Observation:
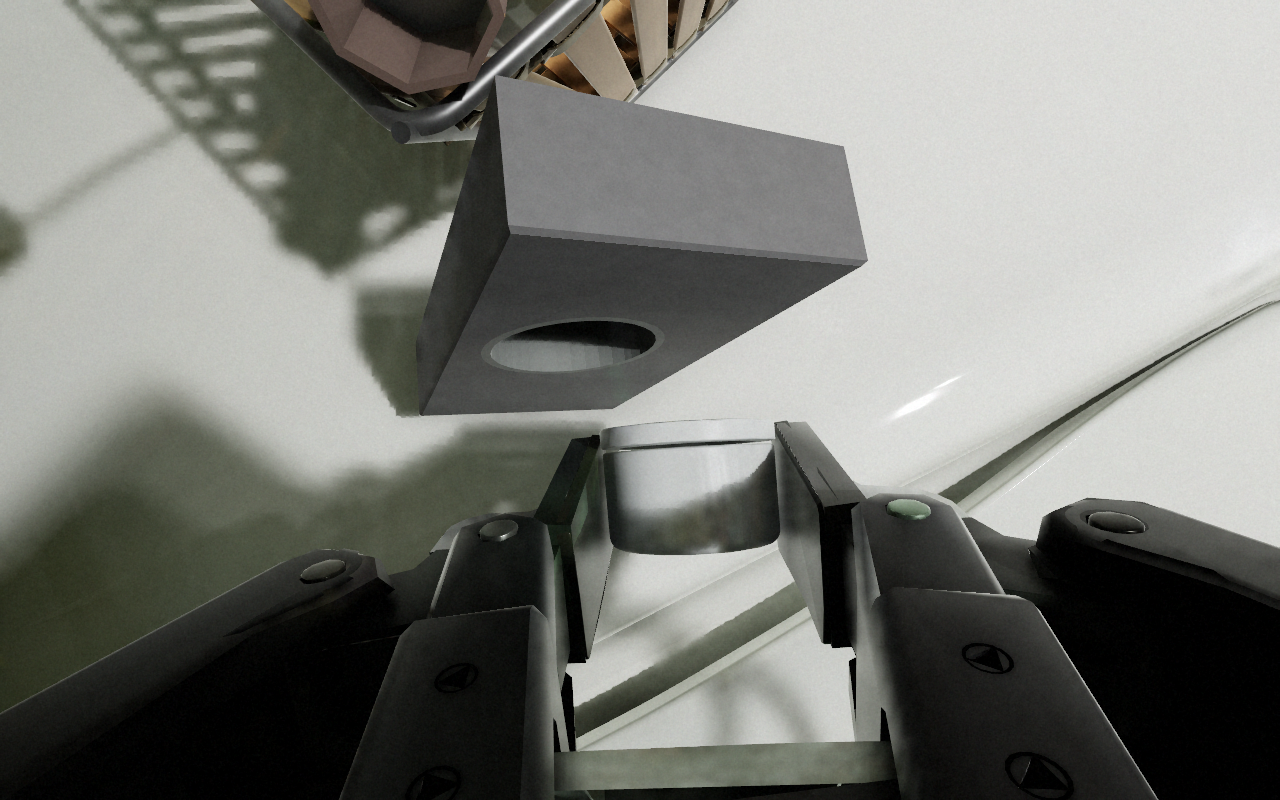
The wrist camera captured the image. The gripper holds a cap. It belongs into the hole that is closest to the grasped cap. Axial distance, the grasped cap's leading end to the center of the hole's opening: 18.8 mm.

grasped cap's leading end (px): (685, 426)
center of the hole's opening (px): (574, 349)
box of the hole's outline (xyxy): [490, 320, 655, 371]
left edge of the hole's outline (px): (492, 359)
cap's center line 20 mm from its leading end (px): (692, 540)
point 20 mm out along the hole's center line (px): (585, 450)
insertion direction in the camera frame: [-0.12, -0.97, 0.20]
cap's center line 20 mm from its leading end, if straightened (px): (701, 540)
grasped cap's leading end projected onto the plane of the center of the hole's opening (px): (671, 325)

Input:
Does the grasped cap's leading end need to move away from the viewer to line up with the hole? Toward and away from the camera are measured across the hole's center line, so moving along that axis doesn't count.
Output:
yes

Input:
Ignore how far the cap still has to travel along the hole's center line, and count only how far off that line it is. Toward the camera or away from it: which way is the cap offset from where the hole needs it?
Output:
Toward

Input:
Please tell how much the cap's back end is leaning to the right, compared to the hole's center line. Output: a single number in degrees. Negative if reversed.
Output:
-3.9

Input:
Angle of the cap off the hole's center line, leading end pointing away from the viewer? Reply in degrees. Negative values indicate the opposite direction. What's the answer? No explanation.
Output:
-5.3

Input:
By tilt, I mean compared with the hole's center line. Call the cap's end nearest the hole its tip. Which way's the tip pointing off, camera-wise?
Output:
Toward the camera.
